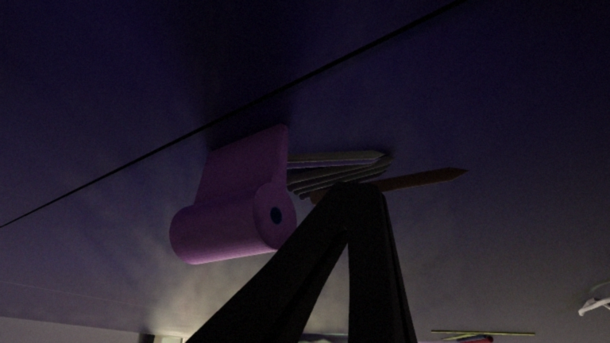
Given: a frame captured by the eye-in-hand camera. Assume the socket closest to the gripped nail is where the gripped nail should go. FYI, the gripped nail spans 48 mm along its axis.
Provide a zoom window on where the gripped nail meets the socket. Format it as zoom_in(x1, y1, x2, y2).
zoom_in(220, 70, 410, 260)
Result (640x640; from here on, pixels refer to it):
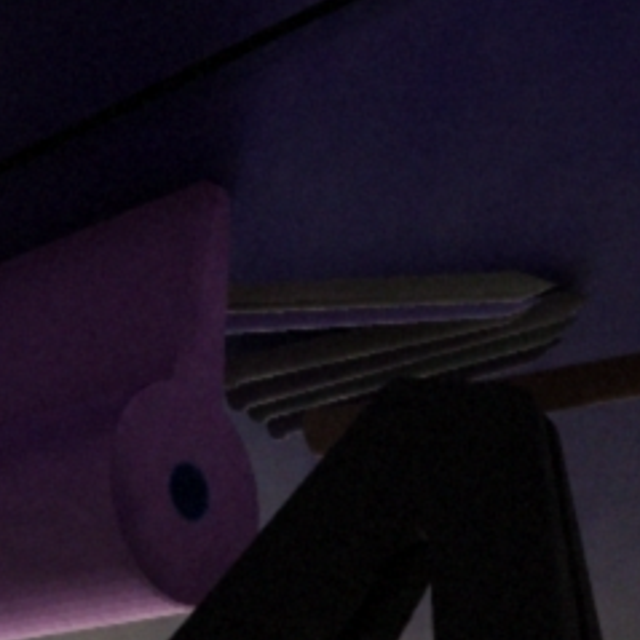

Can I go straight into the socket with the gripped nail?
No. Tilt the gripped nail's tail end 4° toward the top of the picture and 8° nearer to the camera, pivoting on its leading end. Shift the gripped nail 2.9 mm toward the bottom of the picture and 0.9 mm nearer to the camera. Then push it straight in.
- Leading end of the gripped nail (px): (311, 432)
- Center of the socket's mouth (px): (189, 491)
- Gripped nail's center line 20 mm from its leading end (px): (508, 397)
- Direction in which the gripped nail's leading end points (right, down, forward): [-0.88, 0.19, 0.43]
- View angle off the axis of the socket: 51°
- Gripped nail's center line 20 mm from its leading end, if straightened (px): (494, 386)
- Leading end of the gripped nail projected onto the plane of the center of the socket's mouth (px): (188, 463)
